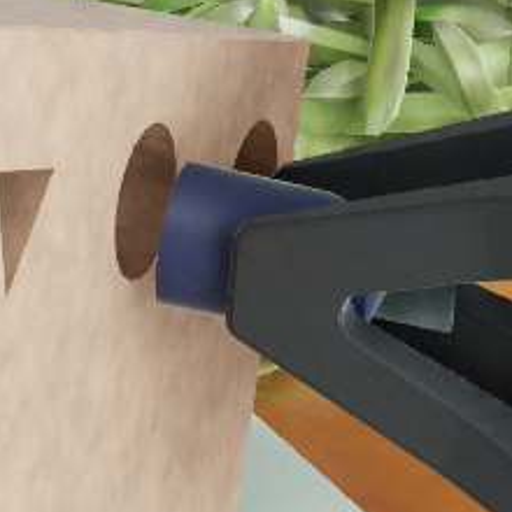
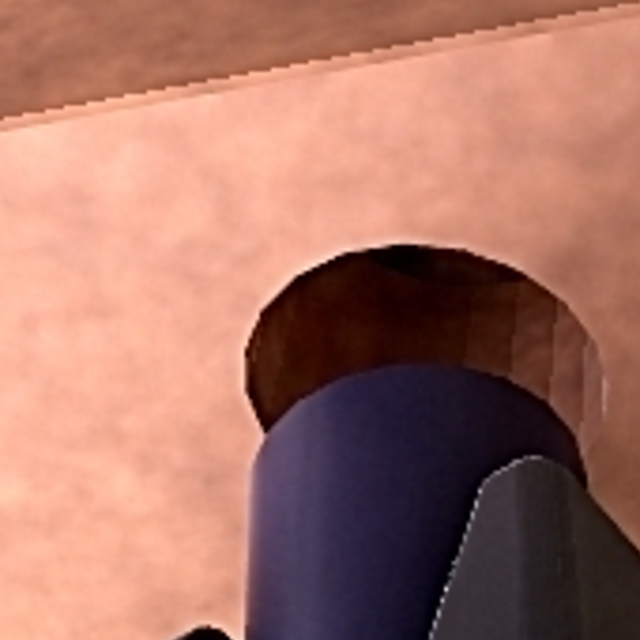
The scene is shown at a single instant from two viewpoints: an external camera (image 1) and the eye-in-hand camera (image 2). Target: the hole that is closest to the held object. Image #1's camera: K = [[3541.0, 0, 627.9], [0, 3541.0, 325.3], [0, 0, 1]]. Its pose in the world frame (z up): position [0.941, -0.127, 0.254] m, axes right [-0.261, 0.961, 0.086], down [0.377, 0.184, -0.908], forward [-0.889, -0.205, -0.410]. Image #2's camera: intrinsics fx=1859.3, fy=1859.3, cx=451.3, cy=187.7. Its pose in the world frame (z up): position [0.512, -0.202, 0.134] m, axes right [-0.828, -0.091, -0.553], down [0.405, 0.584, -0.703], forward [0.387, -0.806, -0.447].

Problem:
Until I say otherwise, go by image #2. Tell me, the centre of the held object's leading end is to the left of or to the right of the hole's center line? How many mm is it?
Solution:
0.5 mm right
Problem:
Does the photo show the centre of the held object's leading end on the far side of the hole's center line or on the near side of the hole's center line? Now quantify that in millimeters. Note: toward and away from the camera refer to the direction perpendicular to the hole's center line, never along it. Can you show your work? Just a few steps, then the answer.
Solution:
Image #2: leading end at (417, 490), hole at (424, 388)
Image #1: leading end at (175, 232), hole at (145, 201)
Let g be the gap along the axis, d the offset away from image #2's camera, and s the offset to the right in image #2
s ≈ 0.5 mm
In image #2 it looks 5.5 mm out along the axis: 0.68 g + 0.74 d = 5.5
In image #1 it looks 4.3 mm out along the axis: 0.94 g - 0.09 d + 0.33 s = 4.3
Solving: g = 4.7 mm, d = 3.1 mm
So: 3.1 mm to the far side
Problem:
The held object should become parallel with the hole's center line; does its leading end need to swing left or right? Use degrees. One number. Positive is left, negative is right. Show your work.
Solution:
Leading end at (417, 490)
10 mm back along its center line: (426, 633)
If it were straight, that would be at (396, 633)
The difference has a component of 29.3 px right
At about 19.99 px/mm, that's 29.3 / 19.99 = 1.5 mm
Its back end leans asin(1.5 / 10) = 9° that way, so its leading end points left
So: -9
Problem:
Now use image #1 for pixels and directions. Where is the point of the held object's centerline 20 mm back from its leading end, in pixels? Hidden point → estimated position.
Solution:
(331, 266)
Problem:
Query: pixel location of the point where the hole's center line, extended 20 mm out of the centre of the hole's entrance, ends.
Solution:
(296, 230)
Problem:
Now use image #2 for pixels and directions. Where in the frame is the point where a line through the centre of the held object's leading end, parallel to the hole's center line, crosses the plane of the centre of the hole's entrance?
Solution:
(426, 429)
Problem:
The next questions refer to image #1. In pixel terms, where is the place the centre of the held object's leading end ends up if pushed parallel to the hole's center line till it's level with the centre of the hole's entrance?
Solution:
(140, 225)
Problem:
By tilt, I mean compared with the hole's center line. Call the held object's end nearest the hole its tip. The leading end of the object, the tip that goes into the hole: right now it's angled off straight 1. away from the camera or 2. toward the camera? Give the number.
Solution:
2
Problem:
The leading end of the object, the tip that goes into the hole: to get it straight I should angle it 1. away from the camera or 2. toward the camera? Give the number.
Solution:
1
